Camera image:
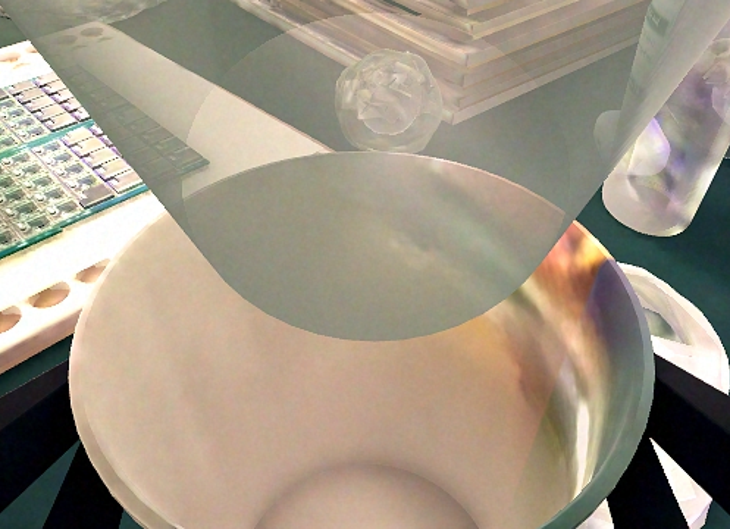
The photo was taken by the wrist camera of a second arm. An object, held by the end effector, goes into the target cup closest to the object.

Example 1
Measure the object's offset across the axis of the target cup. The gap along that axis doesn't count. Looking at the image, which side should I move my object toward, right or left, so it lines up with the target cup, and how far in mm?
Left, 1.8 mm
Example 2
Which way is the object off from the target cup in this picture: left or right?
right
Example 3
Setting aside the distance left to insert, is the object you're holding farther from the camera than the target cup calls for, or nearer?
Farther
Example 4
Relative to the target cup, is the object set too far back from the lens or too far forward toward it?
Too far back from the lens, 3.2 mm.
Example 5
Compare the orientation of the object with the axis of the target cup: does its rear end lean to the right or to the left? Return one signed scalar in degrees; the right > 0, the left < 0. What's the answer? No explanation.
-0.7
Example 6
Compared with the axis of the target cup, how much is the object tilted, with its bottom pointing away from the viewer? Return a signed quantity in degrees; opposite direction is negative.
23.2
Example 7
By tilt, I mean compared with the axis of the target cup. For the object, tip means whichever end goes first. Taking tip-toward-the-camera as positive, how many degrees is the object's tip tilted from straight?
-23.2 degrees
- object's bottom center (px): [375, 156]
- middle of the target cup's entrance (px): [364, 301]
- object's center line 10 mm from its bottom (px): [374, 108]
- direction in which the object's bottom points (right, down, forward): [0.01, 0.41, 0.91]
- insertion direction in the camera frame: [0.00, 0.74, 0.67]
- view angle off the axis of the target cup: 44.3 deg
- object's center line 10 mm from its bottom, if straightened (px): [375, 87]
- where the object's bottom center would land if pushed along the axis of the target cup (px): [375, 286]
